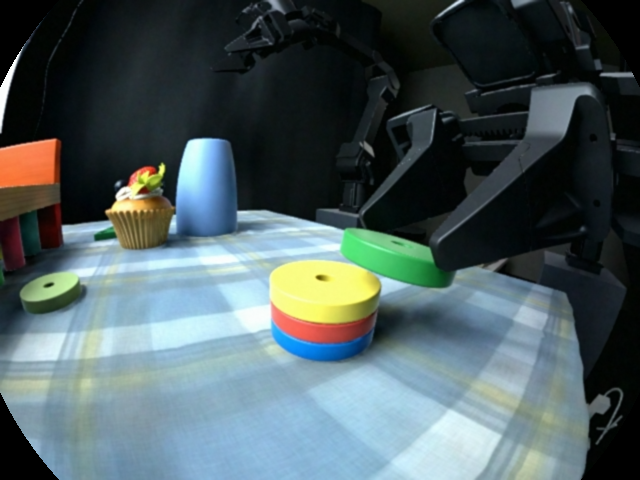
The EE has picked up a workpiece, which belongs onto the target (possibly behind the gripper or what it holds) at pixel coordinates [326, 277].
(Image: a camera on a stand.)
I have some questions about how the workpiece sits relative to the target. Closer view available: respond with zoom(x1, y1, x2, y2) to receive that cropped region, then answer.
zoom(240, 120, 600, 480)
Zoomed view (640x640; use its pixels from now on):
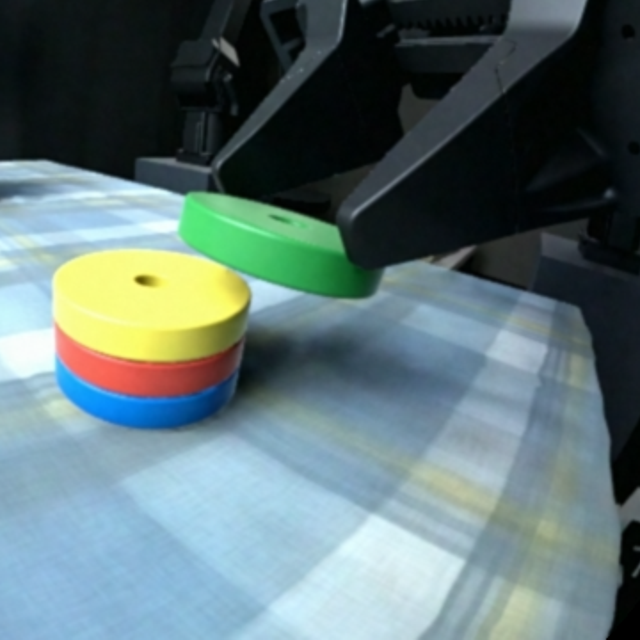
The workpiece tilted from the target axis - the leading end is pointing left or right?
left
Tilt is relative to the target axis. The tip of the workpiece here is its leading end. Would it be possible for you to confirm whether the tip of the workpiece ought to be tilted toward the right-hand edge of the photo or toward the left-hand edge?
It ought to be tilted toward the right-hand edge.
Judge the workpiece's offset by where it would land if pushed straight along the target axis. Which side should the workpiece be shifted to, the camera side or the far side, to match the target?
The far side, 2.1 mm.
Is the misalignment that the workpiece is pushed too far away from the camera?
No
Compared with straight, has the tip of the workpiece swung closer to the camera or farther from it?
closer
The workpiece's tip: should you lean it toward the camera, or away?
away
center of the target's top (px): (153, 279)
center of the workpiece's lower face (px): (278, 257)
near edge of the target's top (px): (131, 323)
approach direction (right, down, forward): [-0.07, 0.97, 0.22]
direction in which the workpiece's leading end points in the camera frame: [-0.23, 0.95, 0.18]
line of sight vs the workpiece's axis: 79°
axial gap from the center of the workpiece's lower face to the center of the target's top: 8.8 mm
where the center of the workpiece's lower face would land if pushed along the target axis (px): (271, 297)
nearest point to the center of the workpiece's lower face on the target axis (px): (156, 240)
